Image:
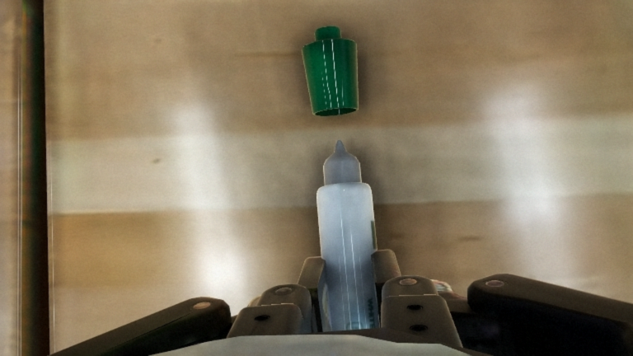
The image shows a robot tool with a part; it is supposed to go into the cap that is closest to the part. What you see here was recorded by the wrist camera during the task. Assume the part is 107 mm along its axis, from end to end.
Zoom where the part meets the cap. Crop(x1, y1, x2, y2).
crop(230, 80, 490, 340)
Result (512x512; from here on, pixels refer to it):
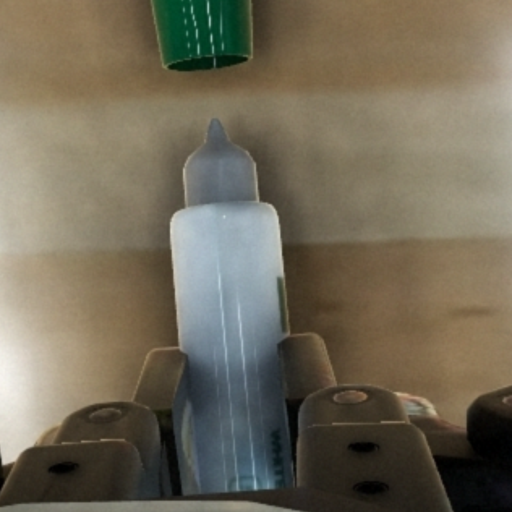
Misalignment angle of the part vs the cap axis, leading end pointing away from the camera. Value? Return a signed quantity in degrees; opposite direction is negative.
7
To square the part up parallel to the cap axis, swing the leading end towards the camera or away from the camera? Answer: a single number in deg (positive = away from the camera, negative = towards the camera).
-7
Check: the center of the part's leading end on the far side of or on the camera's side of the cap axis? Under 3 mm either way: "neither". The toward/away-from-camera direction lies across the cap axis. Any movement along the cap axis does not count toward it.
neither
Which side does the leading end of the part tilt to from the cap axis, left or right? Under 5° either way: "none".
none
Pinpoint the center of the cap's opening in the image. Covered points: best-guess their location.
(207, 63)
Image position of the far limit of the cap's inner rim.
(208, 69)
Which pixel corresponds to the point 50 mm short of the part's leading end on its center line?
(242, 428)
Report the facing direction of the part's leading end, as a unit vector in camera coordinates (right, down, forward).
[-0.08, -0.98, 0.16]
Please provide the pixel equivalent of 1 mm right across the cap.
6.0
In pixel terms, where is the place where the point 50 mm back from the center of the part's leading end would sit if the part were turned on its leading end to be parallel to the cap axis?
(245, 423)
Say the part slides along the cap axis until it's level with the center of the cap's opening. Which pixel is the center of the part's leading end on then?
(209, 61)
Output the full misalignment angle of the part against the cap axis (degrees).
7°
